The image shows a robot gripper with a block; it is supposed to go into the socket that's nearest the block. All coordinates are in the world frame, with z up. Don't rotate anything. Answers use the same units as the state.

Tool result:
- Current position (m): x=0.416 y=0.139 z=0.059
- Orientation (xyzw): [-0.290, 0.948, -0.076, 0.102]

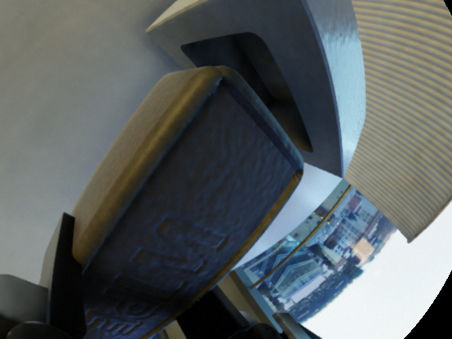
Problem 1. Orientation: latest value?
[-0.290, 0.948, -0.076, 0.102]
